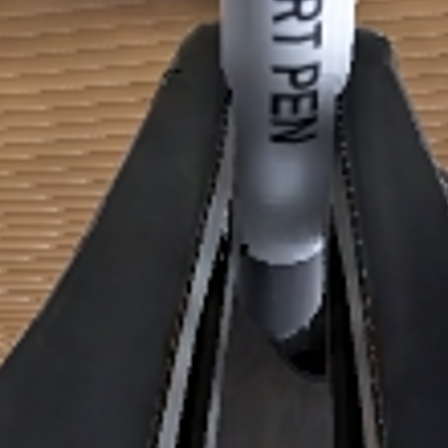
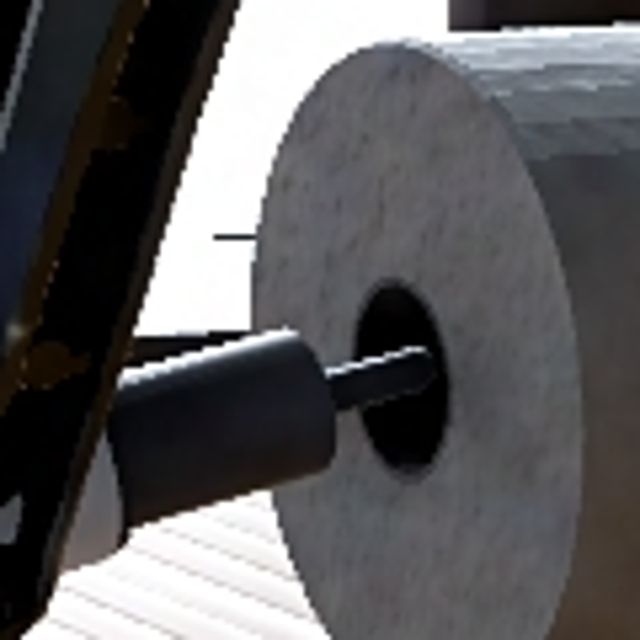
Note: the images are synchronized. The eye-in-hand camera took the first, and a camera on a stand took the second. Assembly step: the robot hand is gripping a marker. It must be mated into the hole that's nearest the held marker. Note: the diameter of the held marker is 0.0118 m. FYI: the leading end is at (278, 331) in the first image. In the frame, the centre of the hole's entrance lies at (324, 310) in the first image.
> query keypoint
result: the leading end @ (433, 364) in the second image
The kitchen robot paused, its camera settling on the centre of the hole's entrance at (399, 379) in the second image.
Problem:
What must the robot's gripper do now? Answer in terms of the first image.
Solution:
Swing the marker's back end 9° toward the viewer, pivoting on its leading end. Shift the marker 5 mm to the right and 3 mm away from the viewer. Then guide it straight in.
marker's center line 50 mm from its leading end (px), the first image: (291, 29)
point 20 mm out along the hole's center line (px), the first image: (331, 239)
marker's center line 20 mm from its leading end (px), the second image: (147, 446)
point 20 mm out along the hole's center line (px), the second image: (118, 412)
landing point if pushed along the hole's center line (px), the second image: (441, 363)
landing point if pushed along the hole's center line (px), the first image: (278, 333)
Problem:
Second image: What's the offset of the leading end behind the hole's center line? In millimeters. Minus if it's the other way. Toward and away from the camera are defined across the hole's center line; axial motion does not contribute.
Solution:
-6
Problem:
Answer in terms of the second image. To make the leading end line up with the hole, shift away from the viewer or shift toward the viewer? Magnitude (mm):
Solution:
away, 6 mm
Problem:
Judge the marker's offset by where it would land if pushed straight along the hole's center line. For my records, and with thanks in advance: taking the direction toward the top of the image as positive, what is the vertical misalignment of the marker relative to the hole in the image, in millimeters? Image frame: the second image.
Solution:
+1 mm
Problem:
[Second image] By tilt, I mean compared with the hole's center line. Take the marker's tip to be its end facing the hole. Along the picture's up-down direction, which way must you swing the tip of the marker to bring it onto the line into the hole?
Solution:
Downward
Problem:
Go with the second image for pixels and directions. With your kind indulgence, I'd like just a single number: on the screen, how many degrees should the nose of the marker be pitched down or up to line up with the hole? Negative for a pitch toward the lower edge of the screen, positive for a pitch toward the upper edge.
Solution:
-8°
